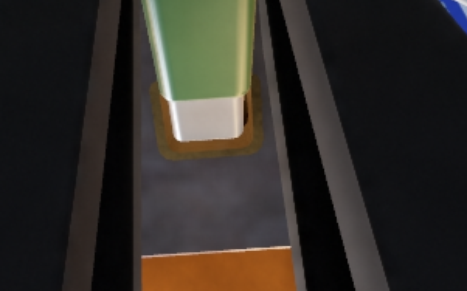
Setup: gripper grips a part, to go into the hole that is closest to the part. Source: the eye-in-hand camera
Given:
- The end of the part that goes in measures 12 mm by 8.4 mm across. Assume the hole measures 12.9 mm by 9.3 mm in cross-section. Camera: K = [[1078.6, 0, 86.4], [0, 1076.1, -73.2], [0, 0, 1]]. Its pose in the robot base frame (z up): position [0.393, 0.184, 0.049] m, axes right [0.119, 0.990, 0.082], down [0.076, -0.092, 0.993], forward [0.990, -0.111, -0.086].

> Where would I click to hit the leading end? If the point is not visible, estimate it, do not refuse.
(207, 118)

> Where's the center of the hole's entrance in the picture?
(207, 117)

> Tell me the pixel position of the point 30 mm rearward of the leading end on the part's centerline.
(200, 28)

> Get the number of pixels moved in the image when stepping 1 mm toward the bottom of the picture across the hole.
7.1

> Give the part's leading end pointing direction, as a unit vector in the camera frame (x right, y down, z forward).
[0.12, 0.50, 0.86]

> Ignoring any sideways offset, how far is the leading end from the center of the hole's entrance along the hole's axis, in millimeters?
Hard to tell from nearly end-on: about 0 to 16 mm. A look from the side would settle it.

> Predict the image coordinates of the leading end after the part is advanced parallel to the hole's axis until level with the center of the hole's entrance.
(207, 116)

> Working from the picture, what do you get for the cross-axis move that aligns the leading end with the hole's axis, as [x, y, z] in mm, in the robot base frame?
[0.0, 0.1, 0.1]

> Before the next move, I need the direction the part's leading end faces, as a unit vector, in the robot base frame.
[0.90, -0.02, 0.43]

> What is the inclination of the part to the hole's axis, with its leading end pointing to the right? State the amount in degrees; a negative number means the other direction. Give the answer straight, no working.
1

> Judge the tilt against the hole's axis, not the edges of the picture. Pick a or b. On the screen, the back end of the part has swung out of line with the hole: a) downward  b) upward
b
